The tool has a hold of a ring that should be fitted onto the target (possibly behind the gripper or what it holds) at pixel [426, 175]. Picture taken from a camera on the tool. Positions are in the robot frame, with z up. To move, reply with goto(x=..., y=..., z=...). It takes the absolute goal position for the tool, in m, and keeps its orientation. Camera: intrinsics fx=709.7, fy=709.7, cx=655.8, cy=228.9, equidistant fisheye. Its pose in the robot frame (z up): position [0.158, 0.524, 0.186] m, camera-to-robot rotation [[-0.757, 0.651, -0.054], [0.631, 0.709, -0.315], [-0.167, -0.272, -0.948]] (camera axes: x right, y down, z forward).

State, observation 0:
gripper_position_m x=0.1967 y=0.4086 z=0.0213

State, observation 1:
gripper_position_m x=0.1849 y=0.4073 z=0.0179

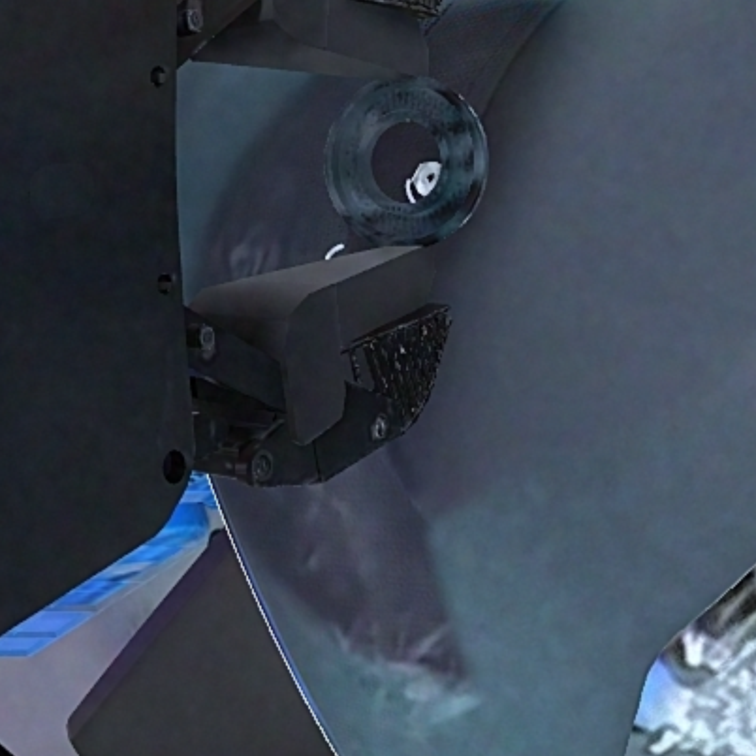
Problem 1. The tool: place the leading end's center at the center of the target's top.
goto(x=0.1847, y=0.4076, z=0.0072)
